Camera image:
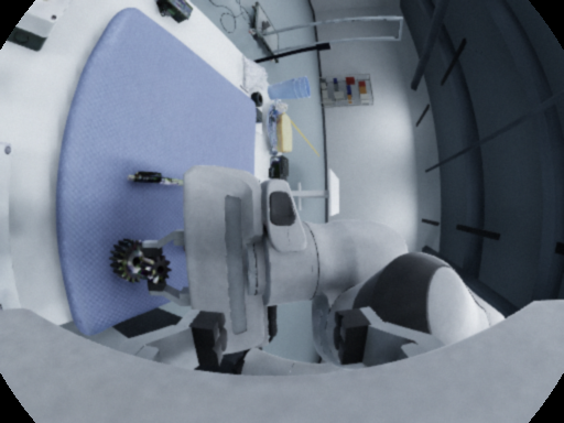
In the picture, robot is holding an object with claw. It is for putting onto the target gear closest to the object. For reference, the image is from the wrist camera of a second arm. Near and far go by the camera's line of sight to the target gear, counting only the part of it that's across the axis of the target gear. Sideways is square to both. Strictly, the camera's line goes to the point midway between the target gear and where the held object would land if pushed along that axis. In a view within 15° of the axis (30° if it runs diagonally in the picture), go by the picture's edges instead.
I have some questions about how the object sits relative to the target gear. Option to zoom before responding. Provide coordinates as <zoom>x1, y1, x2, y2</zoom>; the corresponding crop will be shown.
<zoom>70, 220, 190, 340</zoom>
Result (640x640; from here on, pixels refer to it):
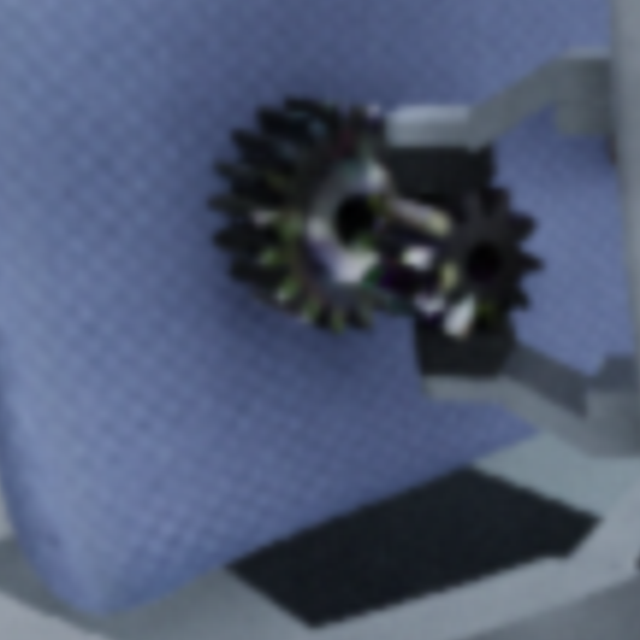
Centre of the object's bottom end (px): x=414, y=241
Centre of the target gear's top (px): x=359, y=222
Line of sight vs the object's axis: 34.1°
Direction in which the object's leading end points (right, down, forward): [-0.92, 0.00, 0.39]
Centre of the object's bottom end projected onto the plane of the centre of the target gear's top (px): x=352, y=224
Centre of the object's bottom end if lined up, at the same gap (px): x=421, y=239
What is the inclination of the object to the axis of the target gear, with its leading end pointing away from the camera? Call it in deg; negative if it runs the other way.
3.4
